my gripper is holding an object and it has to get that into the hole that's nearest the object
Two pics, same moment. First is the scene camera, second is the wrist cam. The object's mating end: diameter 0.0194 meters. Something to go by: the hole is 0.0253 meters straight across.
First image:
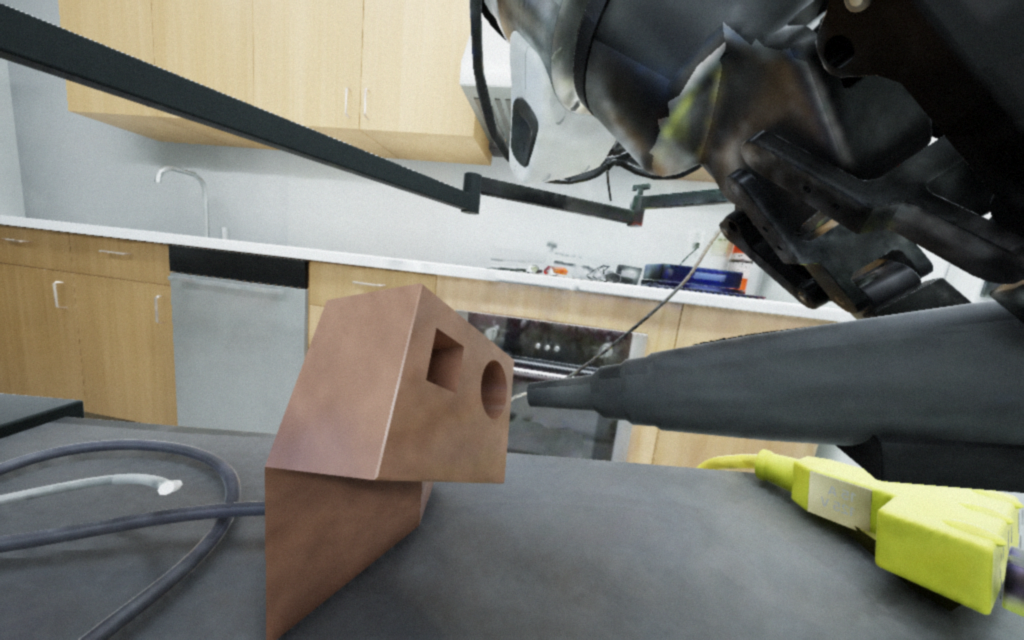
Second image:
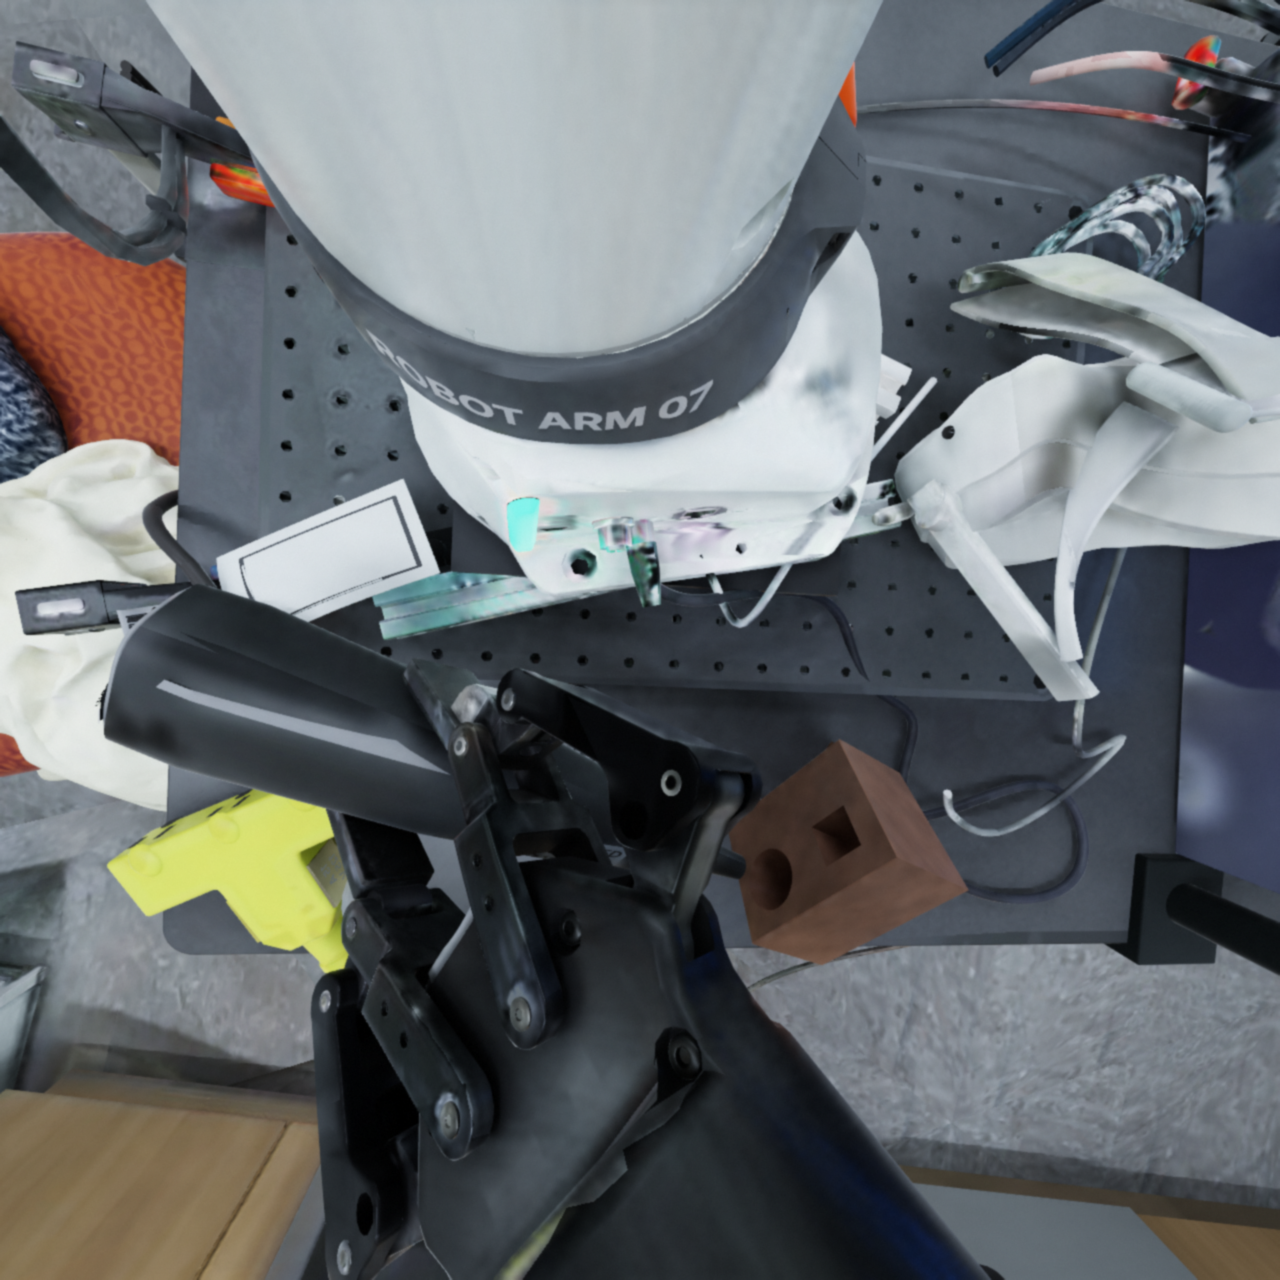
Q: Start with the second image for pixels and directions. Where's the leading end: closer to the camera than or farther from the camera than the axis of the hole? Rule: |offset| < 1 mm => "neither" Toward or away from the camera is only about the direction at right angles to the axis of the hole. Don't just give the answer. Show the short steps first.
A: The second image: leading end at (737, 866), hole at (769, 878)
The first image: leading end at (531, 394), hole at (494, 389)
Let g be the gap along the axis, d the offset away from the second image's camera, and s the offset downward in the second image
s ≈ 0.2 mm
In the second image it looks 13.8 mm out along the axis: 0.71 g + 0.7 d = 13.8
In the first image it looks 2.7 mm across the axis (down is positive): 0.81 d - 0.58 s = 2.7
Solving: g = 16.0 mm, d = 3.5 mm
=> farther

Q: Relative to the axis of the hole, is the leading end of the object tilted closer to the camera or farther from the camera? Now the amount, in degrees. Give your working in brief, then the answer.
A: If it were straight, the object would be seen about 49° from end-on
It's seen about 48° from end-on
Its rear end leans 49 - 48 = 1° closer to the camera, so its leading end points farther from the camera
=> farther, 1°

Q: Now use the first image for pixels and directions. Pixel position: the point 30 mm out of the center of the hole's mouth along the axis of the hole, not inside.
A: (561, 387)

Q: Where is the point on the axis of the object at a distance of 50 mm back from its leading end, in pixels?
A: (659, 389)

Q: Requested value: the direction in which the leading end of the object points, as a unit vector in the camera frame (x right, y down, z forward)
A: [-0.92, 0.12, 0.38]

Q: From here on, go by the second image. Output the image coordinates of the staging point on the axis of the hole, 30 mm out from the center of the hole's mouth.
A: (718, 859)

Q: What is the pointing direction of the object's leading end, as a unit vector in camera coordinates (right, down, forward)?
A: [0.81, 0.43, 0.39]

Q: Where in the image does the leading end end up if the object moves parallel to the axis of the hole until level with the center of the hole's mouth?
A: (764, 876)

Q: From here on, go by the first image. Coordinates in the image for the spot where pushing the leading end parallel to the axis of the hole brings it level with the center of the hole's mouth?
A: (497, 395)
